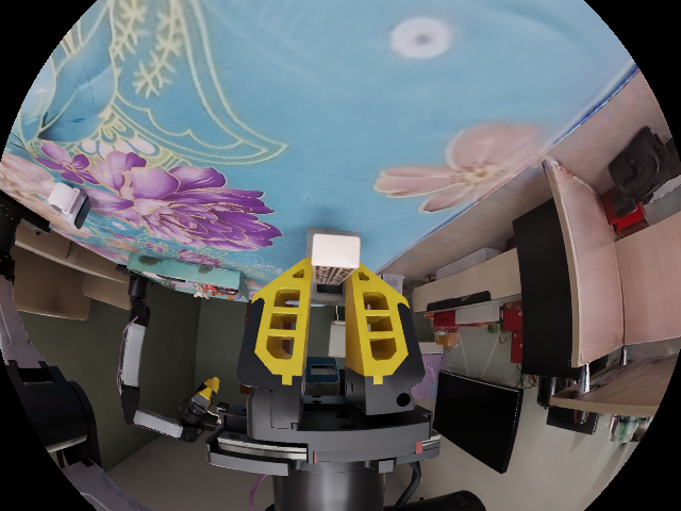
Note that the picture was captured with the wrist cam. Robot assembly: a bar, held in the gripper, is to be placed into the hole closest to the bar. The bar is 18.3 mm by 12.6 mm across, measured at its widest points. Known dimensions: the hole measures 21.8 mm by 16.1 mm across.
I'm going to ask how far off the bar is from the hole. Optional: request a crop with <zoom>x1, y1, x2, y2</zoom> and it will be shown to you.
<zoom>270, 200, 380, 310</zoom>
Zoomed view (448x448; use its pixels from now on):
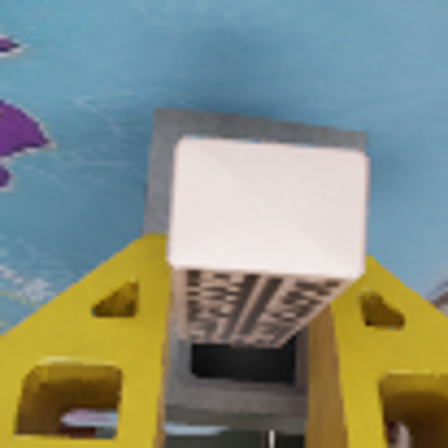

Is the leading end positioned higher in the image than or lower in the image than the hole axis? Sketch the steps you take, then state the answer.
Leading end at [231, 308], hole at [254, 336]
Gap along the axis ≈ 5.2 mm
Pushed straight in, it lands at [229, 314]
Its miss has a component of 22.2 px up in the image
Scale that way ≈ 5.59 px/mm
Offset = 22.2 / 5.59 = 4.0 mm
Answer: higher

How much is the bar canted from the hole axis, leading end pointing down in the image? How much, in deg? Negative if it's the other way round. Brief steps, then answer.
Leading end at [231, 308]
50 mm back along its center line: [248, 260]
If it were straight, that would be at [255, 225]
The difference has a component of 34.5 px down in the image
At about 7.92 px/mm, that's 34.5 / 7.92 = 4.4 mm
Its tail end leans asin(4.4 / 50) = 5° that way, so its leading end points up in the image
Answer: -5

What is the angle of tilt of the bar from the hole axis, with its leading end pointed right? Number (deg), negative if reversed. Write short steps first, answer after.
Leading end at [231, 308]
50 mm back along its center line: [248, 260]
If it were straight, that would be at [255, 225]
The difference has a component of 6.6 px left
At about 8.19 px/mm, that's 6.6 / 8.19 = 0.8 mm
Its tail end leans asin(0.8 / 50) = 1° that way, so its leading end points right
Answer: 1
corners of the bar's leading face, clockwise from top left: [181, 268], [284, 275], [280, 347], [176, 340]
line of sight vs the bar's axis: 7°
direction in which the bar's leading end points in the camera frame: [-0.10, 0.20, 0.98]
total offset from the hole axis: 5.9 mm
